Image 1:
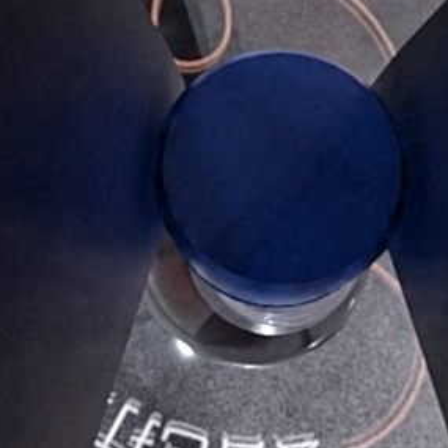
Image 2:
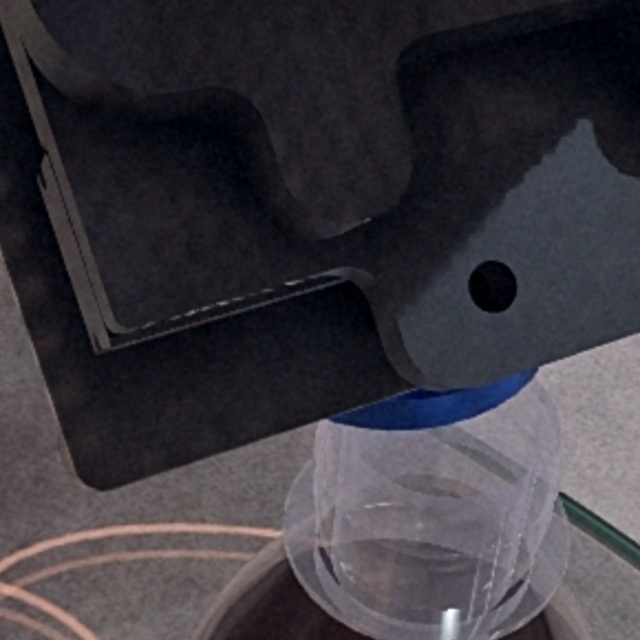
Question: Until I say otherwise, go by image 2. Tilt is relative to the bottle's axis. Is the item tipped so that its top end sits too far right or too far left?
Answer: left
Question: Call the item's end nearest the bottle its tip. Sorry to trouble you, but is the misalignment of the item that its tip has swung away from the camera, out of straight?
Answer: No
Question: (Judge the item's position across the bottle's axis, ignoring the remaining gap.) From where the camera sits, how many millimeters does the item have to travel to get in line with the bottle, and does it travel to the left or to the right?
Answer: 6.1 mm, to the right
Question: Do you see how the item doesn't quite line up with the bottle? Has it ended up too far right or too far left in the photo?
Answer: It's ended up too far left.
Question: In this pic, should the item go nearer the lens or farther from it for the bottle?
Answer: Nearer
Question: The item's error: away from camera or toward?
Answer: Away from the camera.
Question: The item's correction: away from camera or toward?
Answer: Toward the camera.
